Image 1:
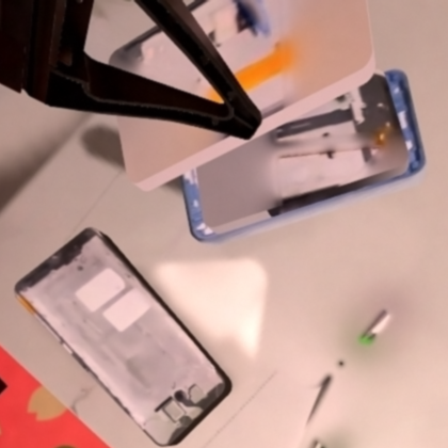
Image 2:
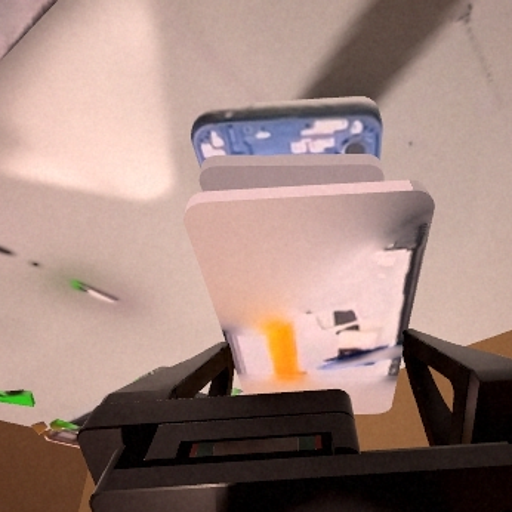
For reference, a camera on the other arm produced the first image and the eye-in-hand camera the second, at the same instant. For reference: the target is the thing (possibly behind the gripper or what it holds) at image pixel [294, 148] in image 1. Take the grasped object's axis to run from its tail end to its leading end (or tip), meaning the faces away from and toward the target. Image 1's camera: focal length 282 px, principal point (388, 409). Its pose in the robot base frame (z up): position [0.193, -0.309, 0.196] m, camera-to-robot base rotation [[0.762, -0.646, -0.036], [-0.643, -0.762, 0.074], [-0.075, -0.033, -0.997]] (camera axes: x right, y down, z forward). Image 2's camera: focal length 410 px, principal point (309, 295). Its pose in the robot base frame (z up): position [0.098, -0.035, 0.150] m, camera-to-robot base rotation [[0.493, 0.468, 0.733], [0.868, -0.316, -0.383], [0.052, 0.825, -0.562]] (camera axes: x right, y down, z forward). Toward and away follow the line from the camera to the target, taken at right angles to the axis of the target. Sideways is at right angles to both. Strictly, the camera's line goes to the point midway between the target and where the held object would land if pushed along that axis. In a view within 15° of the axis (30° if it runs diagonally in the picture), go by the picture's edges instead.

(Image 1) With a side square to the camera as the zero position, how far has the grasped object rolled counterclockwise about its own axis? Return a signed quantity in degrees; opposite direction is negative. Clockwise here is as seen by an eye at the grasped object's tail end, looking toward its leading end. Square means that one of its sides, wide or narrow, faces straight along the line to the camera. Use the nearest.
-18

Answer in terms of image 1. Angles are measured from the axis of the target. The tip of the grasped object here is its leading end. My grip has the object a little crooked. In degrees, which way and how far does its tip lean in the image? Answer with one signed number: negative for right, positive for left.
-8°

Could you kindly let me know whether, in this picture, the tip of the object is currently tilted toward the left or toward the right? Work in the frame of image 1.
The tip is tilted toward the right.

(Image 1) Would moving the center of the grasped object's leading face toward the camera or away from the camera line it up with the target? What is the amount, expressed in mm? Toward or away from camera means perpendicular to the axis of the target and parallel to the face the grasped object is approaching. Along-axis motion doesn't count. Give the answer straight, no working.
Toward, 7.7 mm

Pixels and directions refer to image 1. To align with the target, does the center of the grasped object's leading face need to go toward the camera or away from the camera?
Toward
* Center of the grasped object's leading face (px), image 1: (238, 71)
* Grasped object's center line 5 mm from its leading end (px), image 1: (231, 59)
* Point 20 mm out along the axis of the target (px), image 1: (280, 116)
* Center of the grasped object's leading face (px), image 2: (316, 330)
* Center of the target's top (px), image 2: (301, 274)
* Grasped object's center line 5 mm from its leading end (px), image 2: (316, 339)
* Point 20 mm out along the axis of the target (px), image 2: (303, 305)
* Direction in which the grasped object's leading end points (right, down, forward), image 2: [-0.05, -0.74, 0.67]
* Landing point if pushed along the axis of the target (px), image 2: (311, 259)
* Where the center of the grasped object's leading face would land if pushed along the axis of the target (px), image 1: (275, 146)

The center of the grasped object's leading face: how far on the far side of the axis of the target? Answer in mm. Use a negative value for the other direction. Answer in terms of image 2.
-12.6

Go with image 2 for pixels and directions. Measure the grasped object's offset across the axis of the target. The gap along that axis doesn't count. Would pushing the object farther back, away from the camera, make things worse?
No
